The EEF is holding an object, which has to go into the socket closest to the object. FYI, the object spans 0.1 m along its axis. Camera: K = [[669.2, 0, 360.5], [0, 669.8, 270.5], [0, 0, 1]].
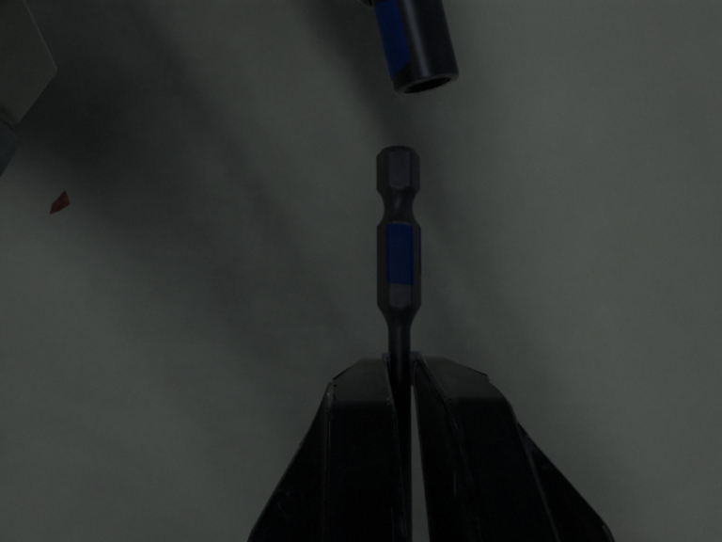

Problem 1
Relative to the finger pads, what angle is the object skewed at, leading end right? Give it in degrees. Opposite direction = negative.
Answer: 1
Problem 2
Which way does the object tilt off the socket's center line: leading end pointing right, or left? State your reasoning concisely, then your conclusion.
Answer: Leading end at (397, 150)
30 mm back along its center line: (399, 333)
If it were straight, that would be at (440, 326)
The difference has a component of 39.8 px left
At about 6.13 px/mm, that's 39.8 / 6.13 = 6.5 mm
Its back end leans asin(6.5 / 30) = 13° that way, so its leading end points right
Answer: right
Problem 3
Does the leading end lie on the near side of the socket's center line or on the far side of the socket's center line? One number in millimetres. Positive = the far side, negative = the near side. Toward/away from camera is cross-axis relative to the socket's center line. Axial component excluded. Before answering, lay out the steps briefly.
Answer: Leading end at (397, 150), socket at (427, 85)
Gap along the axis ≈ 7.6 mm
Pushed straight in, it lands at (386, 104)
Its miss has a component of 7.3 px to the far side
Scale that way ≈ 1.1 px/mm
Offset = 7.3 / 1.1 = 6.6 mm
Answer: 6.6
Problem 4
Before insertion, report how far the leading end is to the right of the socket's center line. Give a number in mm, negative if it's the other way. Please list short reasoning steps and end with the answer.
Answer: Leading end at (397, 150), socket at (427, 85)
Gap along the axis ≈ 7.6 mm
Pushed straight in, it lands at (386, 104)
Its miss has a component of 43.4 px left
Scale that way ≈ 6.39 px/mm
Offset = 43.4 / 6.39 = 6.8 mm
Answer: -6.8
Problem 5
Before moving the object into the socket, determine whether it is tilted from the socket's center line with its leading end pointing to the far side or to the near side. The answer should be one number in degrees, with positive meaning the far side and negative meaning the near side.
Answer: 12
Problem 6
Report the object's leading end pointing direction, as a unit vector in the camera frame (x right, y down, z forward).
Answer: [0.00, -0.99, 0.11]
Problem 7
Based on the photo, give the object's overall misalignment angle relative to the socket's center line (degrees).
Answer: 17
